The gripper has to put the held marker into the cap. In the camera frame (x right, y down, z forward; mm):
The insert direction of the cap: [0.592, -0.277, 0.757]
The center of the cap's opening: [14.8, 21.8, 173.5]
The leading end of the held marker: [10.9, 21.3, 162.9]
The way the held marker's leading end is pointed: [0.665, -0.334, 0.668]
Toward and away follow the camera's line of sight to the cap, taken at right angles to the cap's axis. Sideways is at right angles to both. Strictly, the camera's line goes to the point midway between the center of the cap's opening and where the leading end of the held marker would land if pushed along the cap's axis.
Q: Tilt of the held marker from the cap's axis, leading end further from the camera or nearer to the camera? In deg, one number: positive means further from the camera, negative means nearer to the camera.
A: -7

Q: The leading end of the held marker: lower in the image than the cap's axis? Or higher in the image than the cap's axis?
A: Higher

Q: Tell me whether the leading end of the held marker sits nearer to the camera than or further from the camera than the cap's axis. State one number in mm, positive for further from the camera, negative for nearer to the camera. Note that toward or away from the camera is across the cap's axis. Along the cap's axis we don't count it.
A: -4.8
